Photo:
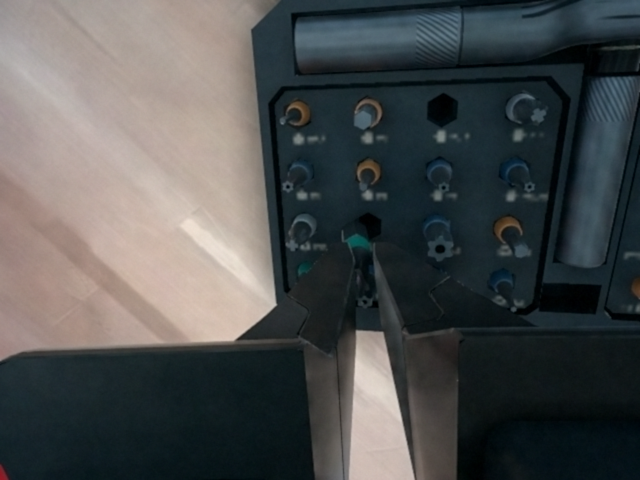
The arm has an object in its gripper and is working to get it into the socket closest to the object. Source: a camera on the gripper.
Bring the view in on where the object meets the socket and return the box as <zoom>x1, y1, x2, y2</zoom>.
<zoom>310, 190, 420, 300</zoom>
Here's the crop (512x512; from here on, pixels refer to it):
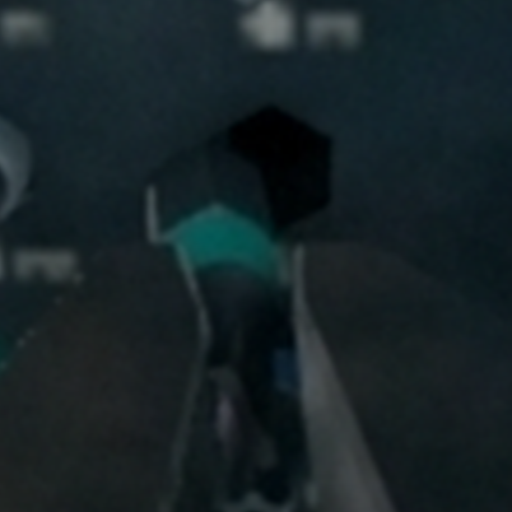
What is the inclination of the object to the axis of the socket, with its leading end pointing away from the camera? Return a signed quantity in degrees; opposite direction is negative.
-1
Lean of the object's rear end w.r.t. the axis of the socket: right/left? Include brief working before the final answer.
Leading end at [203, 193]
20 mm back along its center line: [234, 359]
If it were straight, that would be at [160, 334]
The difference has a component of 79.0 px right
At about 20.18 px/mm, that's 79.0 / 20.18 = 3.9 mm
Its rear end leans asin(3.9 / 20) = 11° that way, so its leading end points left
Final answer: Right
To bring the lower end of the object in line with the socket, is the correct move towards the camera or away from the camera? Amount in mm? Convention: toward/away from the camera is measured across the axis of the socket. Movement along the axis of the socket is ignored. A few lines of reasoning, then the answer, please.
Leading end at [203, 193], socket at [270, 170]
Gap along the axis ≈ 1.3 mm
Pushed straight in, it lands at [205, 185]
Its miss has a component of 31.8 px away from the camera
Scale that way ≈ 15.91 px/mm
Offset = 31.8 / 15.91 = 2.0 mm
Final answer: 2.0 mm towards
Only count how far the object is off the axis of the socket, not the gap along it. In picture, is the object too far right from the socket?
No
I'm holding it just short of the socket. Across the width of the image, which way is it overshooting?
To the left.
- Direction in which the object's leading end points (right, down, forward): [-0.01, -0.43, 0.90]
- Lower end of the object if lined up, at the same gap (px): [269, 177]
